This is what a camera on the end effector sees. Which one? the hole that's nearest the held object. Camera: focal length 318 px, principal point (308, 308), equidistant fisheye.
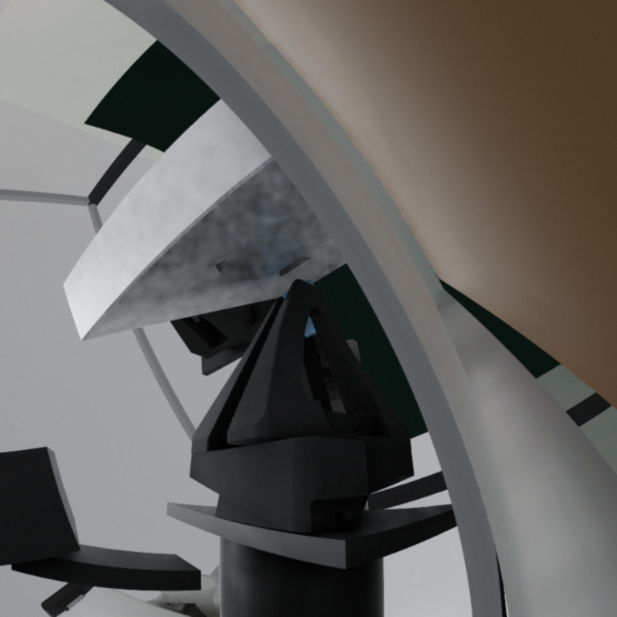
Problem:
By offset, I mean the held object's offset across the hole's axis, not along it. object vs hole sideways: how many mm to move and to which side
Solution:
3 mm, right
